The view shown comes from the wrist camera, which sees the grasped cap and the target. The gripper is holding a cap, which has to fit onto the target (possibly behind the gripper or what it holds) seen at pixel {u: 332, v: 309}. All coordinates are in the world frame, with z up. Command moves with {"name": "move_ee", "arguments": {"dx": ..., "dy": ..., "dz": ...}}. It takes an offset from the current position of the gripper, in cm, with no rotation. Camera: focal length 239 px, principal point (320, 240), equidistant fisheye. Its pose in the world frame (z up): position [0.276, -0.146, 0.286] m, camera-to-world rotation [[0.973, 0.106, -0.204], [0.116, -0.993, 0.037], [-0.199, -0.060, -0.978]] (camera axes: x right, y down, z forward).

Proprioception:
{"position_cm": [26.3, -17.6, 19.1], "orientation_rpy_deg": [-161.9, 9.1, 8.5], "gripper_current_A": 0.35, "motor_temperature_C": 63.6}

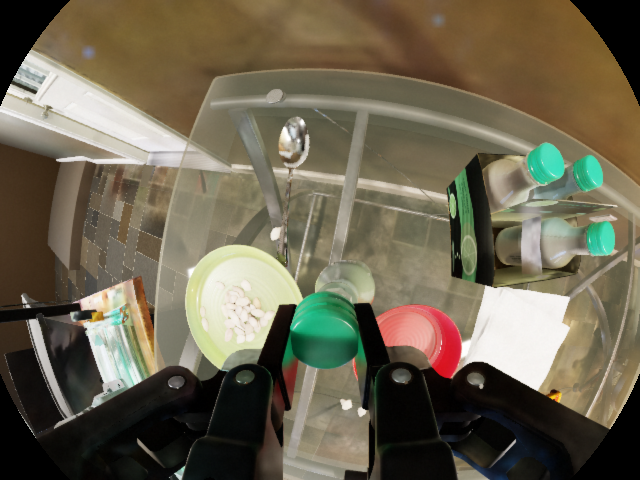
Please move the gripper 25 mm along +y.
{"name": "move_ee", "arguments": {"dx": 0.0, "dy": 2.5, "dz": 0.0}}
